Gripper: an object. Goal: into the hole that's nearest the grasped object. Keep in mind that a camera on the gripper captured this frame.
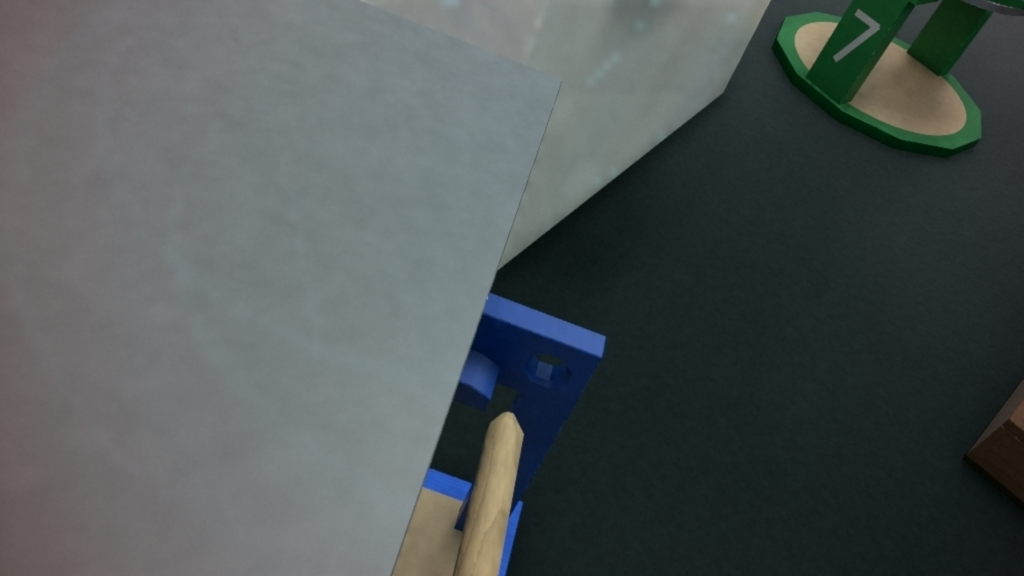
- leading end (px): [508, 417]
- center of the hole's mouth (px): [547, 370]
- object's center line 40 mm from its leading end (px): [481, 546]
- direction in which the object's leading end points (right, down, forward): [0.13, -0.51, 0.85]
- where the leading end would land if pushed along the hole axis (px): [527, 349]
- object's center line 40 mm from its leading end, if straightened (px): [465, 569]
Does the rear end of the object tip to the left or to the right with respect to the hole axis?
right
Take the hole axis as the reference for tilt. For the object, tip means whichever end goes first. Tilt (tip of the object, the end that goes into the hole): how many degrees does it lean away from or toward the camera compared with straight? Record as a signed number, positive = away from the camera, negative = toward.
12°
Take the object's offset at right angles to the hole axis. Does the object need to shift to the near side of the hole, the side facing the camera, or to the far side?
far
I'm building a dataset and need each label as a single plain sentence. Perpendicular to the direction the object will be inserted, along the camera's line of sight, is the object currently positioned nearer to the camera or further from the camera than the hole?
It is positioned nearer to the camera.
